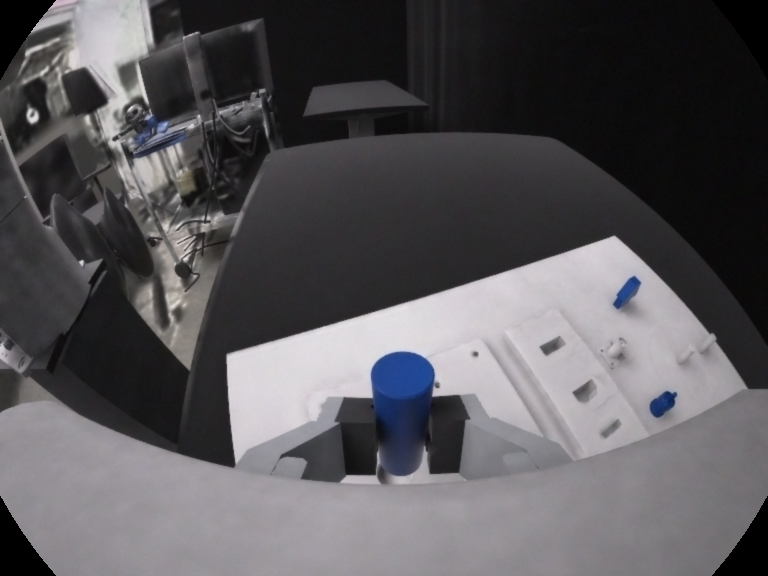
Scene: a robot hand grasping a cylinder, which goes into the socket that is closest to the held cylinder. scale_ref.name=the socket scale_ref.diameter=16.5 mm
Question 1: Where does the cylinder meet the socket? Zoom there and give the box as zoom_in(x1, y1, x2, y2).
zoom_in(320, 330, 510, 520)
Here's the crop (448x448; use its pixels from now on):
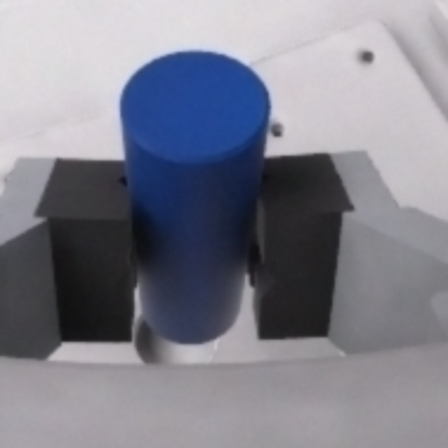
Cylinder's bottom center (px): [190, 301]
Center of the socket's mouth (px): [176, 335]
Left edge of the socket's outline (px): [134, 336]
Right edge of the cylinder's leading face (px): [241, 299]
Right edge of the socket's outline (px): [218, 334]
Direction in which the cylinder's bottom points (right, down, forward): [0.03, 0.84, 0.54]
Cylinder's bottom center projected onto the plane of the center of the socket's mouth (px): [188, 335]
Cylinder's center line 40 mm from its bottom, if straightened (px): [196, 225]
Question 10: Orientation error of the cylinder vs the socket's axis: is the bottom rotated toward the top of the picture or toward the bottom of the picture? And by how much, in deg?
Down, 13.0°
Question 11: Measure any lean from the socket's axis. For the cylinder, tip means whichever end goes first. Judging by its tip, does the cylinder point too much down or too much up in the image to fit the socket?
down
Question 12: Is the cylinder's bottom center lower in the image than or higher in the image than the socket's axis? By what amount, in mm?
Lower, 0.1 mm
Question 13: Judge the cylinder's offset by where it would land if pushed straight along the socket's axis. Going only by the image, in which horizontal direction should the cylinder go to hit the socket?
Leftward
